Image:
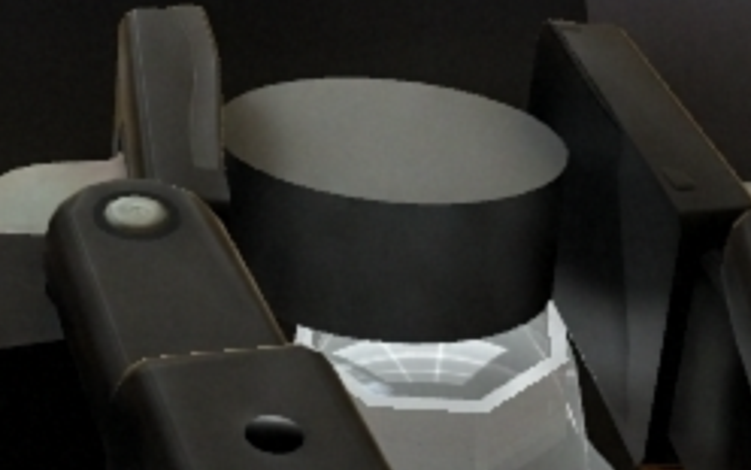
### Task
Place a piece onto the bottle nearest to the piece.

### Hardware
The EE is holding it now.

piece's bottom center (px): [377, 264]
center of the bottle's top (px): [429, 317]
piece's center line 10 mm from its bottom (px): [386, 156]
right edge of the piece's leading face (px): [553, 281]
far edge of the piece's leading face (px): [373, 199]
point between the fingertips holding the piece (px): [364, 111]
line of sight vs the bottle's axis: 49°
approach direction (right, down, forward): [0.12, 0.87, 0.48]
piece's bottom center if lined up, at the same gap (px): [428, 263]
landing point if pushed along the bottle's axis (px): [379, 318]
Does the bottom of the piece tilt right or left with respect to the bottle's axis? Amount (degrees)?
6° left
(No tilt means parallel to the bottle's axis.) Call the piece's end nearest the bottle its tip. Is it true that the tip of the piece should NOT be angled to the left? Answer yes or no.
yes
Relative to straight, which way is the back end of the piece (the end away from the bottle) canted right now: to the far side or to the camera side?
Far side
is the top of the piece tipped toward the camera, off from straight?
no
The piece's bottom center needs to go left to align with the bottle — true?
no
